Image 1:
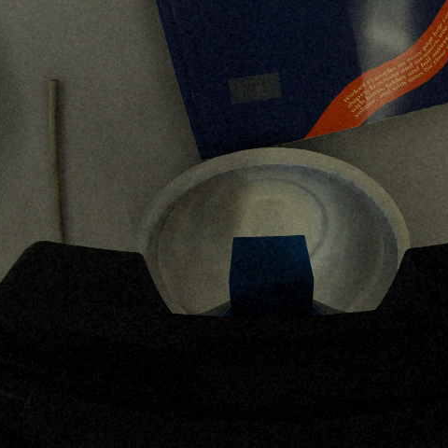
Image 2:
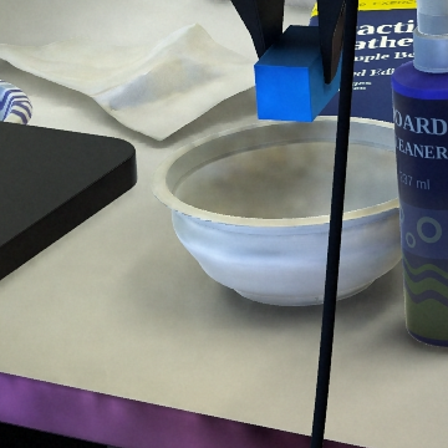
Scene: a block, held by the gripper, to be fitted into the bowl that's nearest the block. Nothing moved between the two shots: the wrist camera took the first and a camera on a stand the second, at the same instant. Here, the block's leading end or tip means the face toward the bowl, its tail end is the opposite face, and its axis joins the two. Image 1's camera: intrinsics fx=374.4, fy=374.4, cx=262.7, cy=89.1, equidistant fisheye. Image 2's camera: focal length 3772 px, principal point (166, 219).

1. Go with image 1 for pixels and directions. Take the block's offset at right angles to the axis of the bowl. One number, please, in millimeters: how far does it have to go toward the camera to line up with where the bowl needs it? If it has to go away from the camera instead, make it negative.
-19 mm
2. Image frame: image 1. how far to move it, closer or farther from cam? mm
farther, 19 mm
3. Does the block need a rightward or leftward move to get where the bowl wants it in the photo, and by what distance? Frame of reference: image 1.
Rightward, 2 mm
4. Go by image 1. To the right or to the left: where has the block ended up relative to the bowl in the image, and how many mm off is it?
To the left, 2 mm
